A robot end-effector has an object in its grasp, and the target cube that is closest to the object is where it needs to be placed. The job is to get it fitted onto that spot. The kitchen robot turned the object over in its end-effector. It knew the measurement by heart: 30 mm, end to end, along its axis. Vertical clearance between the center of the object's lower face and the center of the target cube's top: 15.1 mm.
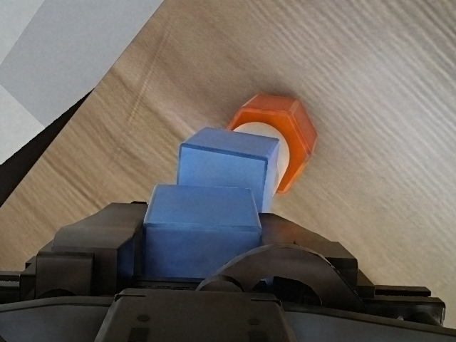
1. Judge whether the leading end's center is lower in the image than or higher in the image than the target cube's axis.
Lower
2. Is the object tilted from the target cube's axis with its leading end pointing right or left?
Left
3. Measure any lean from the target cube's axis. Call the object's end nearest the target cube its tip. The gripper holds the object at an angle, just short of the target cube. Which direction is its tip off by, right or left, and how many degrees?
Left, 15 degrees
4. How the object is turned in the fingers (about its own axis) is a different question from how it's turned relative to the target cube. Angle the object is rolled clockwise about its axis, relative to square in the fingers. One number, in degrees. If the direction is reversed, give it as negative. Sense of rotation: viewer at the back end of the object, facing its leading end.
0
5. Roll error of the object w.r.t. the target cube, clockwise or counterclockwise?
Counterclockwise
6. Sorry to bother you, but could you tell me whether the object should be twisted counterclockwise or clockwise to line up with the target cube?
Clockwise
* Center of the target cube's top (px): x=218, y=191
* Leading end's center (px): x=201, y=230
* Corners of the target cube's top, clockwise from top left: x=178, y=142, x=269, y=158, x=258, y=239, x=172, y=222
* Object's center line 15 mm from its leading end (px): x=200, y=252
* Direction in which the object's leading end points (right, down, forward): [-0.04, -0.29, 0.96]
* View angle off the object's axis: 24 degrees
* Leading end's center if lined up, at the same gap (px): x=206, y=207
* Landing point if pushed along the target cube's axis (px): x=213, y=212
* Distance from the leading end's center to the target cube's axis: 7.7 mm
